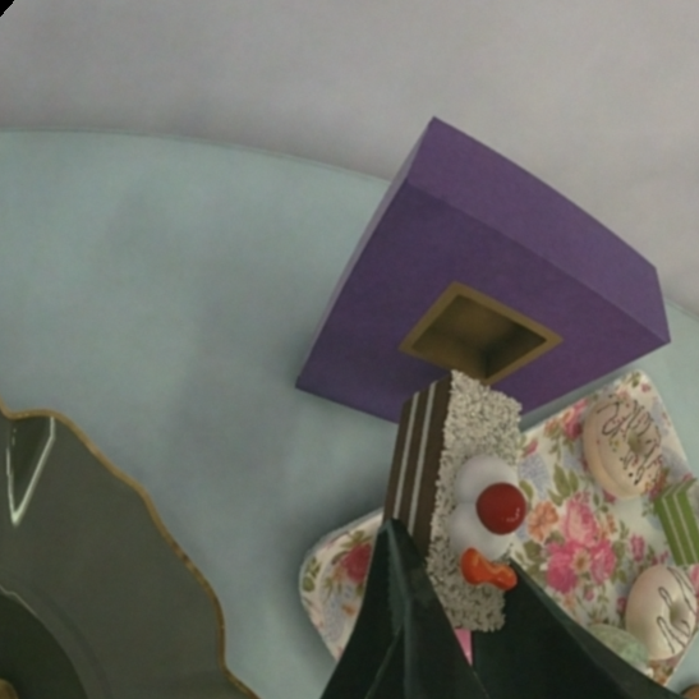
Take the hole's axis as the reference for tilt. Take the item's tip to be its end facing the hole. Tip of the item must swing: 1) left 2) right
2
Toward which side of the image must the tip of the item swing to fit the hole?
Right
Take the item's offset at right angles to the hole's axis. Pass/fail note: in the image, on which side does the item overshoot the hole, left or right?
Left
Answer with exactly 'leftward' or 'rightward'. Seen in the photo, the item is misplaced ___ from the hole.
leftward
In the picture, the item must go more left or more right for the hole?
More right
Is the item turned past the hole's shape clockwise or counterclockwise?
clockwise
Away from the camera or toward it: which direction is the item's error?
Away from the camera.
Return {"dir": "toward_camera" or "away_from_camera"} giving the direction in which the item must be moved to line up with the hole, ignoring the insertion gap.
{"dir": "toward_camera"}
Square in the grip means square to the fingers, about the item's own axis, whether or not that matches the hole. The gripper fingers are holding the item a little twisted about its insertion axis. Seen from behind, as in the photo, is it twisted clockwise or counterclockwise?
Clockwise
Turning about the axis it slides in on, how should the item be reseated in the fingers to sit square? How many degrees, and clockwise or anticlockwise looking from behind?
7 degrees anticlockwise
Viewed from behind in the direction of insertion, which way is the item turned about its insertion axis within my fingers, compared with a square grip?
Clockwise
